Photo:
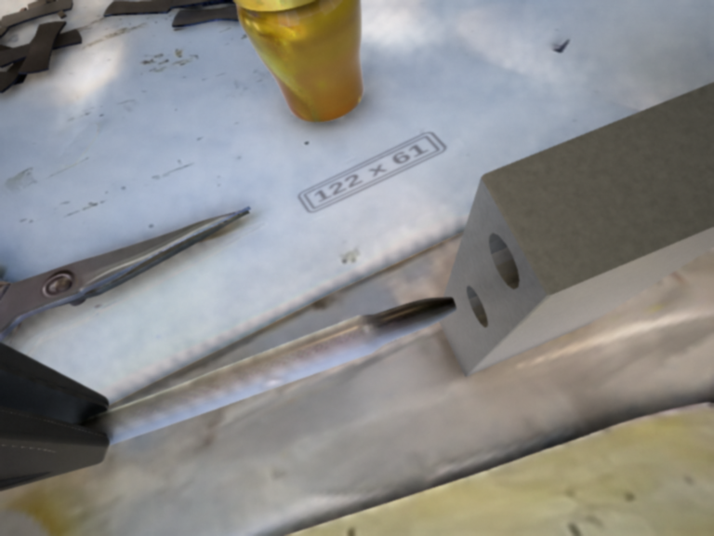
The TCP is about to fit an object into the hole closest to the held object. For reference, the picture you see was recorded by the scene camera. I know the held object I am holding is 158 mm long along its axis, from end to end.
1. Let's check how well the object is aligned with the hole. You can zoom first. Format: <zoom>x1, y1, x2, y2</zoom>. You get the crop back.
<zoom>310, 200, 510, 400</zoom>
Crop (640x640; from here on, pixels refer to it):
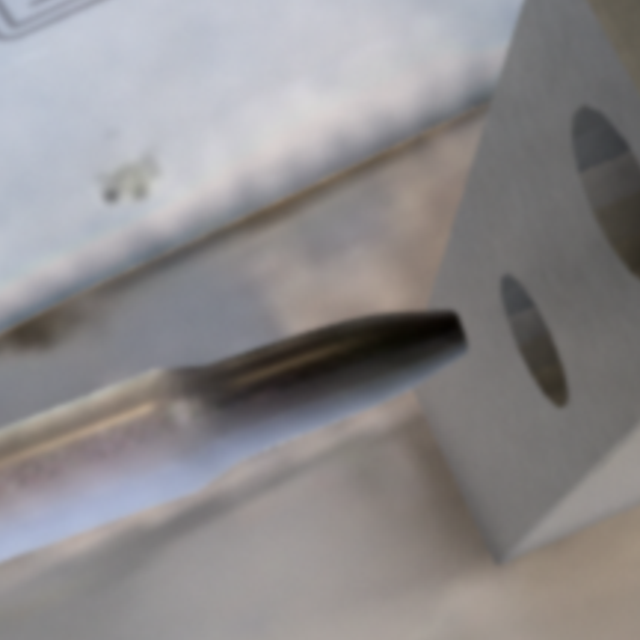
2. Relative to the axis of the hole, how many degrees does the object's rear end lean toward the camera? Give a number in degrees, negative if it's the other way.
-4
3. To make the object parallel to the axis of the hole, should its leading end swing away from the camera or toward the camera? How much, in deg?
away, 4 degrees
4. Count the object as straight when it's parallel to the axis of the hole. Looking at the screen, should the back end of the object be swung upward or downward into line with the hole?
downward
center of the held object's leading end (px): [463, 330]
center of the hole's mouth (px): [532, 340]
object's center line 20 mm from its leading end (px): [224, 414]
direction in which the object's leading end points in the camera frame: [0.94, -0.33, -0.02]
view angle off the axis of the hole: 76 degrees
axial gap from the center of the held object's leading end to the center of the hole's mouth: 0.41 cm
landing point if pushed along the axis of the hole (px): [511, 310]
